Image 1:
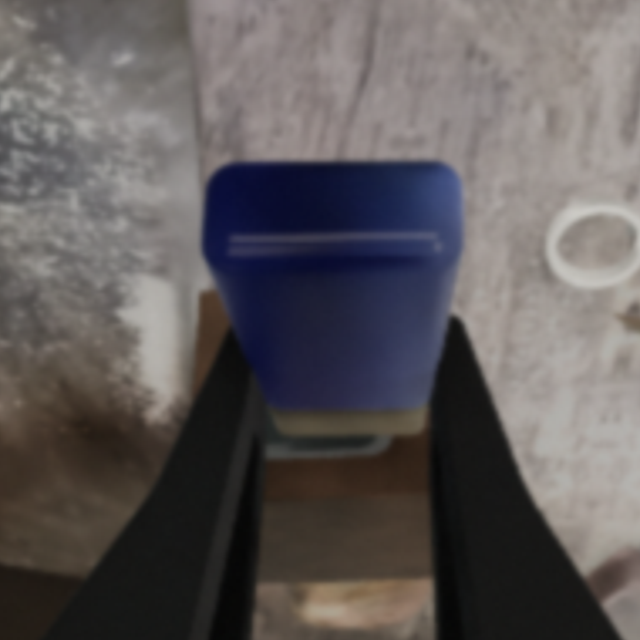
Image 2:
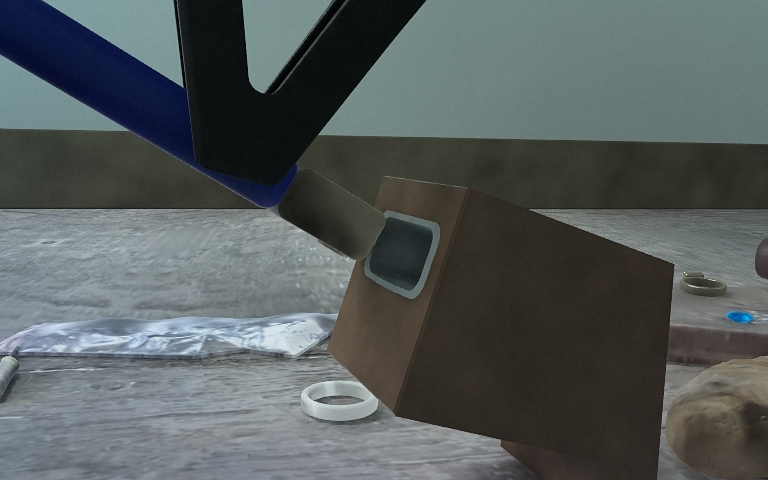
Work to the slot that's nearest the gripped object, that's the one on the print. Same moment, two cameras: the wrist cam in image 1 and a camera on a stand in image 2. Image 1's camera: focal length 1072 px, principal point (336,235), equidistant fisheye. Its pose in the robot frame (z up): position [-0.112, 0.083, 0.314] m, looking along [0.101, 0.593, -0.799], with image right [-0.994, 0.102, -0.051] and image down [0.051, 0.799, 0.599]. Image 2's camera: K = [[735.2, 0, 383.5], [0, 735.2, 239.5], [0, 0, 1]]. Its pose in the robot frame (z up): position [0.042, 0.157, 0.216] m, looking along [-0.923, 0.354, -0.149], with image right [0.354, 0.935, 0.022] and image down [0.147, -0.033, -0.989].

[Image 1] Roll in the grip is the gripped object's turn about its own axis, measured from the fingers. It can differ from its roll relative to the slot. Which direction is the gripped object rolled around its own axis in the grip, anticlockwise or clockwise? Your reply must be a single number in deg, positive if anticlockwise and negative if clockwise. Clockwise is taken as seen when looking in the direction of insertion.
1

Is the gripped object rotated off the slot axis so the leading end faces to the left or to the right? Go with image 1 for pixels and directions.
Left

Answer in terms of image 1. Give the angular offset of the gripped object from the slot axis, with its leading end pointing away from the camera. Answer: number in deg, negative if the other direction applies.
13

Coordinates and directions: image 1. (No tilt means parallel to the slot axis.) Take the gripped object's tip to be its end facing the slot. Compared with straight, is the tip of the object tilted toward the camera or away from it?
The tip is tilted 13° away from the camera.

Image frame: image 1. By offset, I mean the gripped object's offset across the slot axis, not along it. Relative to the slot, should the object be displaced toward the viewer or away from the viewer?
Away from the viewer

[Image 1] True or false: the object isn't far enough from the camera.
True

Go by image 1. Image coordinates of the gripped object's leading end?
(350,404)

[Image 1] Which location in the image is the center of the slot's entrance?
(302,417)

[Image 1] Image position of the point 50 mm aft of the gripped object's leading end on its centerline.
(347,305)

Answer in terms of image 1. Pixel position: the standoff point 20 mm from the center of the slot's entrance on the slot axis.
(283,360)

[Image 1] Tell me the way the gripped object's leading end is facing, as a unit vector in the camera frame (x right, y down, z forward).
[0.02, 0.38, 0.93]

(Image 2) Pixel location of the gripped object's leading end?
(362,236)

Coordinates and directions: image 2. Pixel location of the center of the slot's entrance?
(398,252)

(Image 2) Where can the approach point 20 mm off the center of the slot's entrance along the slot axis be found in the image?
(302,221)

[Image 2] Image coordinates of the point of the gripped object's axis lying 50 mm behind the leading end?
(133,99)

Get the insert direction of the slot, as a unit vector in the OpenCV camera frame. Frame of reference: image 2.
[0.88, 0.28, 0.38]

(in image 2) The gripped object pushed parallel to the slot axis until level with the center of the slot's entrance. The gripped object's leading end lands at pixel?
(383,243)

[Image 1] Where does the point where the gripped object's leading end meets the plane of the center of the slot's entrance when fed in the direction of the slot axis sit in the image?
(353,417)

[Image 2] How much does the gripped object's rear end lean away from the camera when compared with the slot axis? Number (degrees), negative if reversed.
5

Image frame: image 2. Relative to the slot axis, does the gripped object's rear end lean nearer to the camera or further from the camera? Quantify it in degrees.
Further, 5 degrees
